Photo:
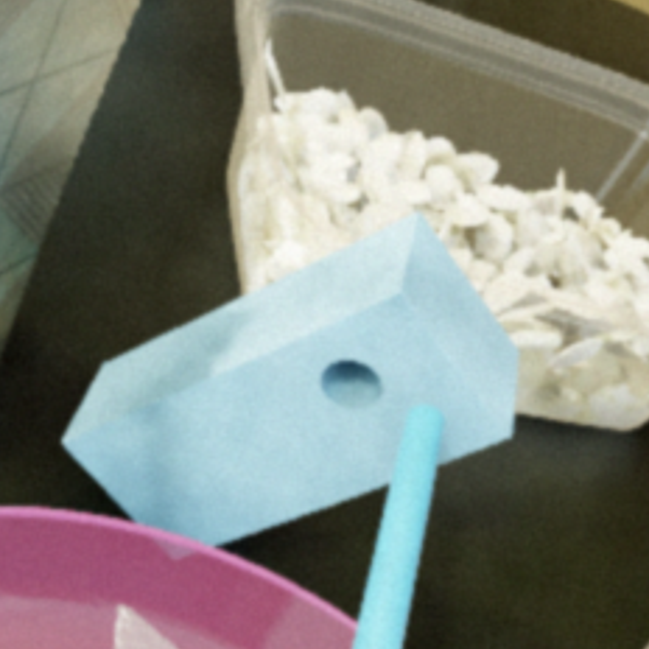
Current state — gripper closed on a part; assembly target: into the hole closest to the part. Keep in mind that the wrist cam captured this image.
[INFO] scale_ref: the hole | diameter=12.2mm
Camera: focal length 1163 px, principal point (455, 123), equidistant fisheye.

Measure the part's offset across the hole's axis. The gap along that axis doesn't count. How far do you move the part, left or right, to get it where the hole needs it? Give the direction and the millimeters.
15.0 mm left
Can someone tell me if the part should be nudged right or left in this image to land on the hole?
It should be nudged left.
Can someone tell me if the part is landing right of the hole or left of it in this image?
It's landing right of it.
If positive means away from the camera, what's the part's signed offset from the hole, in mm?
-6.5 mm
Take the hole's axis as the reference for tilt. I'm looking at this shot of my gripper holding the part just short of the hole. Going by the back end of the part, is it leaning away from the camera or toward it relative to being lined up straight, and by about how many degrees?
Away from the camera, 3°
